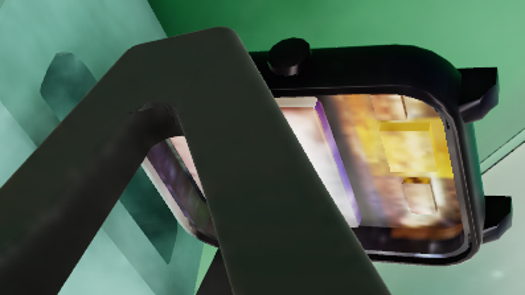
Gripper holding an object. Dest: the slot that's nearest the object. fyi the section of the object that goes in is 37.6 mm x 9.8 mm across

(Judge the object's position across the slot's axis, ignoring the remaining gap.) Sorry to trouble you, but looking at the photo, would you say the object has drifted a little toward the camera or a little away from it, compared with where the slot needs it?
away
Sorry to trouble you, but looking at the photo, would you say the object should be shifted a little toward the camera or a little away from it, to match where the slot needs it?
toward
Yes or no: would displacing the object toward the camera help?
Yes
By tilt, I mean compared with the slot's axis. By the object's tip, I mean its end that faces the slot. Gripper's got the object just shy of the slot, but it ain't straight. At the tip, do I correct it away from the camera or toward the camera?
Toward
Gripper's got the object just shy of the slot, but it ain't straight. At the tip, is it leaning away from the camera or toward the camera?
Away
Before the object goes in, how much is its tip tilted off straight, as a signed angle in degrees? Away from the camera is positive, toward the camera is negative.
+5°
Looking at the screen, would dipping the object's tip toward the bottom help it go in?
Yes
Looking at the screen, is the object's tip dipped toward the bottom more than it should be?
No
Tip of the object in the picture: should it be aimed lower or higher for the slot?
lower
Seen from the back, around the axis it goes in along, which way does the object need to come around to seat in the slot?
Clockwise
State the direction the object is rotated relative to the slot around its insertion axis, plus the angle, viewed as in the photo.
counterclockwise, 3°
